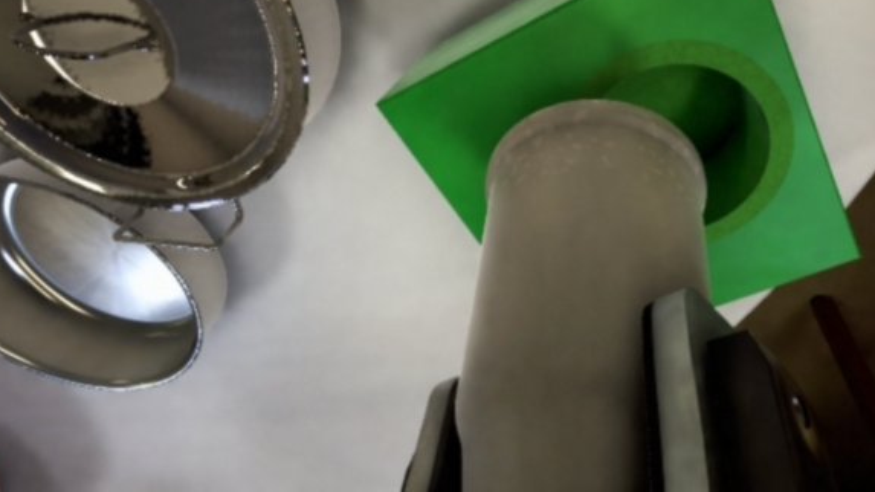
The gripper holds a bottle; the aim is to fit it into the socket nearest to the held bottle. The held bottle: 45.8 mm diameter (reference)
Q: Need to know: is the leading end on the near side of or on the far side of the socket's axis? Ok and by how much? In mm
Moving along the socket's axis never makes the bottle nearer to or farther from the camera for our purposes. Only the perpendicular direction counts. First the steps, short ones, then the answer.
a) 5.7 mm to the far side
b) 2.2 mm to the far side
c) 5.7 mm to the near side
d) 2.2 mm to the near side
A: Leading end at (595, 185), socket at (672, 155)
Gap along the axis ≈ 19.0 mm
Pushed straight in, it lands at (595, 145)
Its miss has a component of 20.4 px to the near side
Scale that way ≈ 3.6 px/mm
Offset = 20.4 / 3.6 = 5.7 mm
Answer: c
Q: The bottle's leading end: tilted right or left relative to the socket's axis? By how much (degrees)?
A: 3 degrees right
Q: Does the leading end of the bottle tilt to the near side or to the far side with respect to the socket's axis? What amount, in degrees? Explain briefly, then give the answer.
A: Leading end at (595, 185)
50 mm back along its center line: (588, 425)
If it were straight, that would be at (593, 381)
The difference has a component of 51.6 px to the far side
At about 4.89 px/mm, that's 51.6 / 4.89 = 10.6 mm
Its rear end leans asin(10.6 / 50) = 12° that way, so its leading end points to the near side
Answer: 12 degrees to the near side
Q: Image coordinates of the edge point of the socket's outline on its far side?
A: (680, 232)
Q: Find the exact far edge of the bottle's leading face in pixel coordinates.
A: (610, 253)
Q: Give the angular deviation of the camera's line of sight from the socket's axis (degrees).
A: 29
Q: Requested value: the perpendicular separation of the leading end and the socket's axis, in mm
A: 19.3
